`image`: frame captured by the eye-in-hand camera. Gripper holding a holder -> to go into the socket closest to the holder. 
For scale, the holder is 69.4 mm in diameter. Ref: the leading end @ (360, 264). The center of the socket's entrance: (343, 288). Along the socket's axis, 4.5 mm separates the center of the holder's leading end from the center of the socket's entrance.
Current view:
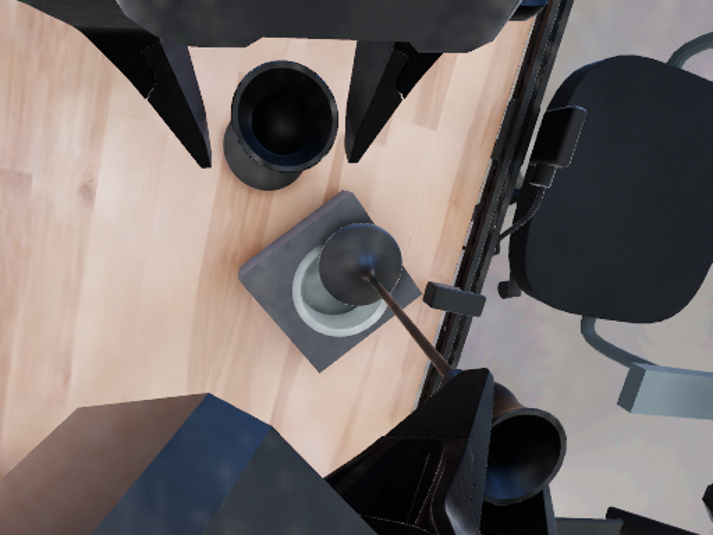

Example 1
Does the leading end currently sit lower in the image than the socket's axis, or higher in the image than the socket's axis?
Higher
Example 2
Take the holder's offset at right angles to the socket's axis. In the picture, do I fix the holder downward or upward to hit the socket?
Fix it downward in the picture.
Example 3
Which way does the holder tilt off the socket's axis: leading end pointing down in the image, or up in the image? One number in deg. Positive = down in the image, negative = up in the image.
-1
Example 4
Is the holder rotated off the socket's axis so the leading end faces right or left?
Right
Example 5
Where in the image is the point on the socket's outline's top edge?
(343, 246)
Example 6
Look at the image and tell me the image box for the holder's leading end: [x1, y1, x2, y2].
[318, 222, 400, 304]
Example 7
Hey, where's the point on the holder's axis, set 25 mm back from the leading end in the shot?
(367, 273)
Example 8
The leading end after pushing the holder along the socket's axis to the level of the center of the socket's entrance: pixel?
(359, 263)
